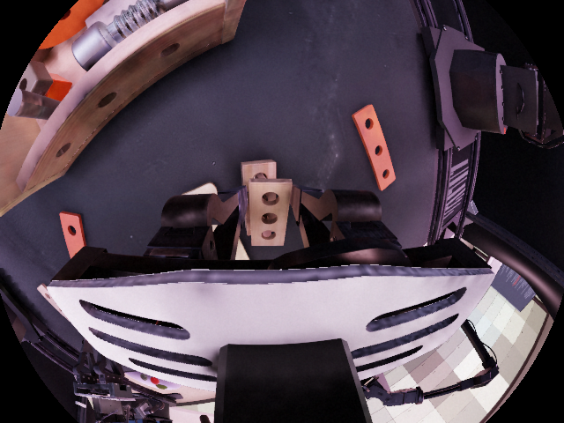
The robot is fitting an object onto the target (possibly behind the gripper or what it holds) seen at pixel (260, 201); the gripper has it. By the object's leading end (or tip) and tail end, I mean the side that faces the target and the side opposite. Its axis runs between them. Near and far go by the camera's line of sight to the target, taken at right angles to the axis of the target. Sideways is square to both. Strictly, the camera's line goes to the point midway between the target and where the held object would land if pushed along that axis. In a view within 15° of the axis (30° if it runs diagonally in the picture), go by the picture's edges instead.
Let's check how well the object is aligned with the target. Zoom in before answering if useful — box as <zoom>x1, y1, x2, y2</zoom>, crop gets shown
<zoom>190, 110, 340, 260</zoom>
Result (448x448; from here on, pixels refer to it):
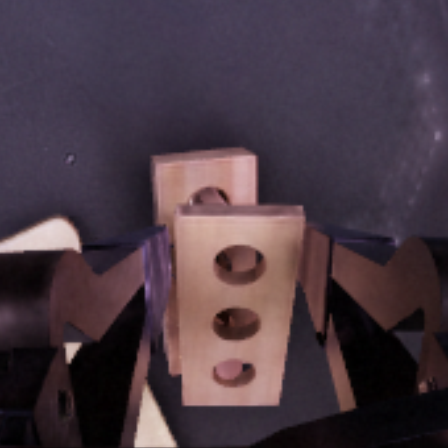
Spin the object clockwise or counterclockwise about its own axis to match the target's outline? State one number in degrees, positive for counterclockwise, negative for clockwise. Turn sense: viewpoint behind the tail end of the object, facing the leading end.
1
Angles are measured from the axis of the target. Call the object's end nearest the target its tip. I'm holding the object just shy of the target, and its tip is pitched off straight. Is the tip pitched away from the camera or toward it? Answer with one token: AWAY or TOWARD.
TOWARD
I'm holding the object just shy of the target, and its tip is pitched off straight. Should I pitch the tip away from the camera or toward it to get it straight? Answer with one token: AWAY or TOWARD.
AWAY
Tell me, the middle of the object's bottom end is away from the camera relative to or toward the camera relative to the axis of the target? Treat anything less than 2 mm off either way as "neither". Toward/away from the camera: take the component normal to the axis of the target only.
neither
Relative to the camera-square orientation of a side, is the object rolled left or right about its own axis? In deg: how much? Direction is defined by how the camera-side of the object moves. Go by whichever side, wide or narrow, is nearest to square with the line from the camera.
Right, 4°
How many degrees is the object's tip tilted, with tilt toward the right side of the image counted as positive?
19°
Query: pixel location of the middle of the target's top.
(210, 271)
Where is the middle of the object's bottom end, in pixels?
(234, 312)
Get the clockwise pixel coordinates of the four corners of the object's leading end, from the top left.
(175, 203), (302, 204), (277, 391), (183, 392)
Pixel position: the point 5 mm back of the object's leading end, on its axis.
(234, 326)
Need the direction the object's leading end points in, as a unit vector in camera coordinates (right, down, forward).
[-0.08, -0.70, 0.71]
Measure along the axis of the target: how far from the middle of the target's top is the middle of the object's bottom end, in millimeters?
26.5 mm
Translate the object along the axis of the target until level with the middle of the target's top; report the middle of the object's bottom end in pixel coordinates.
(211, 273)
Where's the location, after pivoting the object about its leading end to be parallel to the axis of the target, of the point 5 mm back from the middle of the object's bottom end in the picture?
(239, 321)
